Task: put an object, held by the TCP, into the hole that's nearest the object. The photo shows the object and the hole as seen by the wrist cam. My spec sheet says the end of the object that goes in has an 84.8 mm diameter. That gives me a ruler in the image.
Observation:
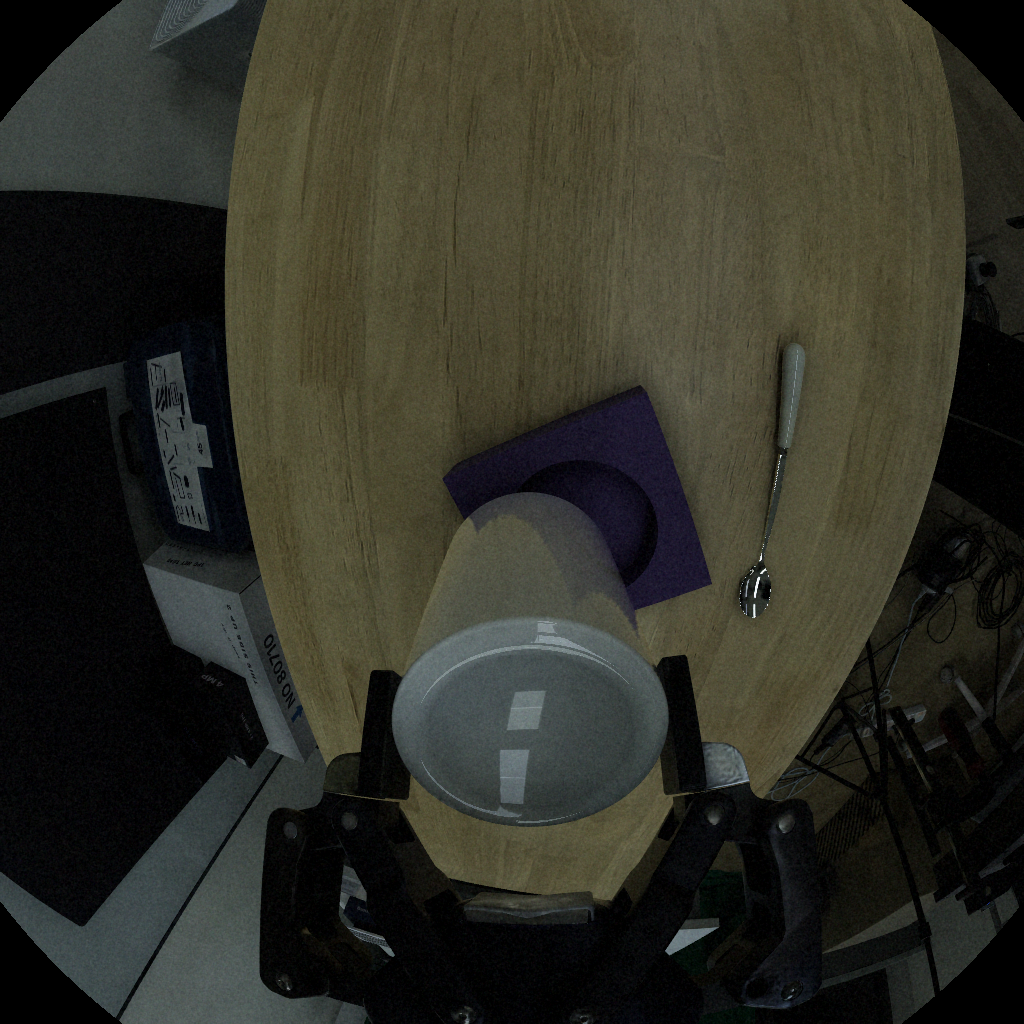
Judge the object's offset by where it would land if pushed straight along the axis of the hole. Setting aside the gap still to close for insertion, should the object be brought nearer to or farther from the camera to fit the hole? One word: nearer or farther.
nearer
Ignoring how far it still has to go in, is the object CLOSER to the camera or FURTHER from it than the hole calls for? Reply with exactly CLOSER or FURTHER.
FURTHER
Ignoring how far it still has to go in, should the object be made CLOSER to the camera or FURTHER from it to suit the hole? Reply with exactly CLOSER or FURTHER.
CLOSER
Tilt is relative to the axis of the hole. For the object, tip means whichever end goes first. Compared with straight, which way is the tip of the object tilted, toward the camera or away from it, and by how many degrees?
Away from the camera, 14°
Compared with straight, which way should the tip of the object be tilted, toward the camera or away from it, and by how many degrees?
Toward the camera, 14°
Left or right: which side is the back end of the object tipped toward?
Right
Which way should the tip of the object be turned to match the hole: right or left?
Right
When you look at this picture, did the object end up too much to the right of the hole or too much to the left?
left
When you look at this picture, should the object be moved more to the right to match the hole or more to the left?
right
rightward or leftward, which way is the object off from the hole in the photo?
leftward
